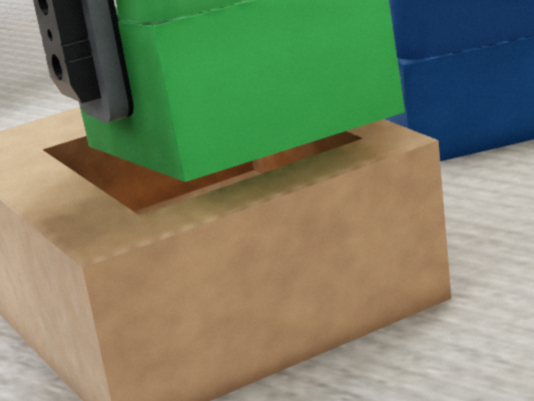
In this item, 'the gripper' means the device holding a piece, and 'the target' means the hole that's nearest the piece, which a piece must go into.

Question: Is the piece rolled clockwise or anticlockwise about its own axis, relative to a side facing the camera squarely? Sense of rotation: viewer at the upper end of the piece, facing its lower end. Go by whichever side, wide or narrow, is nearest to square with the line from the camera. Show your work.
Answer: Across its lower end, its midline runs from [132, 162] to [340, 99]
Square to the camera, that would run from [123, 152] to [357, 107]
So it's rolled about 25° anticlockwise
Answer: Anticlockwise
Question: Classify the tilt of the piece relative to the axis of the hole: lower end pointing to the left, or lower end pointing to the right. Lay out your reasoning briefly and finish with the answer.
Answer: Lower end at [240, 129]
30 mm back along its center line: [219, 17]
If it were straight, that would be at [223, 19]
The difference has a component of 4.1 px to the left
At about 3.93 px/mm, that's 4.1 / 3.93 = 1.0 mm
Its upper end leans asin(1.0 / 30) = 2° that way, so its lower end points to the right
Answer: Right
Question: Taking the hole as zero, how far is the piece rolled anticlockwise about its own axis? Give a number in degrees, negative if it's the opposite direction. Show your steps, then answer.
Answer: Across its lower end, its midline runs from [132, 162] to [340, 99]
Matched to the hole, that would run from [133, 162] to [339, 99]
So it's rolled about 1° clockwise
Answer: -1
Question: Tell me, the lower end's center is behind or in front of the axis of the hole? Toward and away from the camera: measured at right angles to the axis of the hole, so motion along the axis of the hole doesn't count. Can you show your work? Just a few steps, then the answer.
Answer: Lower end at [240, 129], hole at [196, 144]
Gap along the axis ≈ 7.9 mm
Pushed straight in, it lands at [244, 157]
Its miss has a component of 20.8 px toward the viewer
Scale that way ≈ 1.29 px/mm
Offset = 20.8 / 1.29 = 16.1 mm
Answer: In front
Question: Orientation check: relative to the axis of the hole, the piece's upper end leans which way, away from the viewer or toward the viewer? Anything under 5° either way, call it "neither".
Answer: Away
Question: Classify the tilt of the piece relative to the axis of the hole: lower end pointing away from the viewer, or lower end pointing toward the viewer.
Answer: Toward
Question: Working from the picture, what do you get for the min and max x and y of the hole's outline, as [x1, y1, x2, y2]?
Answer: [41, 87, 363, 215]
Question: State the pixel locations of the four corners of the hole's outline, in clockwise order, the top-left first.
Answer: [41, 149], [241, 87], [363, 138], [140, 215]
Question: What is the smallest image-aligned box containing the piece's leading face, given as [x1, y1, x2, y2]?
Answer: [88, 88, 405, 182]
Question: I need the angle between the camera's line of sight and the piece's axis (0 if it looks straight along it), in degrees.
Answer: 77°
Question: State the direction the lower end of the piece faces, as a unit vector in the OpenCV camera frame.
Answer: [0.18, 0.93, 0.31]
